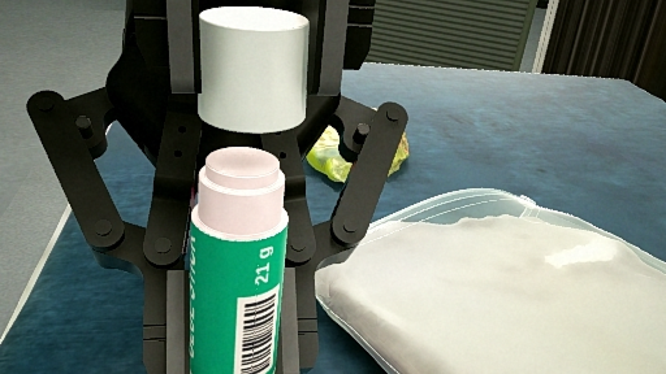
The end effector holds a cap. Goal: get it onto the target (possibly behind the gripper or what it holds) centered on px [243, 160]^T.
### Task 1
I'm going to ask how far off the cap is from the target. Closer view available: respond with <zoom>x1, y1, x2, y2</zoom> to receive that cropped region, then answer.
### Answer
<zoom>130, 0, 360, 230</zoom>
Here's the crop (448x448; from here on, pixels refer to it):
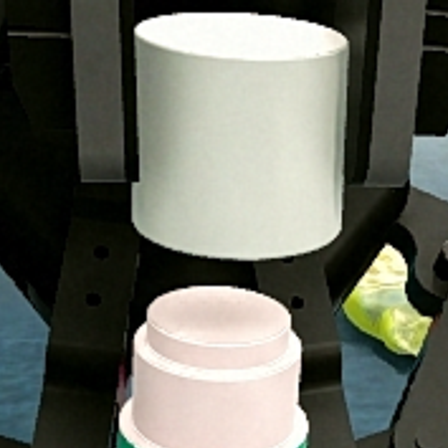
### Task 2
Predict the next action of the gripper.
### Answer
Move the cap 1.8 mm left. Then slide it straight on.
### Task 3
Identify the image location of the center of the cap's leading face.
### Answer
(237, 222)
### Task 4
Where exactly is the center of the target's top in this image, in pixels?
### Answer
(220, 312)
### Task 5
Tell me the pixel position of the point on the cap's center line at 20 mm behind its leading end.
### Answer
(241, 65)
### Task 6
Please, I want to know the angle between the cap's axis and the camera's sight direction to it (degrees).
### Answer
70°
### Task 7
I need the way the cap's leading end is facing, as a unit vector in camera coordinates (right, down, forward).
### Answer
[-0.08, 0.90, 0.44]
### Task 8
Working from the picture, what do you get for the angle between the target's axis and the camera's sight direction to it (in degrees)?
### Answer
66°
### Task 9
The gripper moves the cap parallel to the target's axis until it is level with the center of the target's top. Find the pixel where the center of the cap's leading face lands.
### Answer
(233, 316)
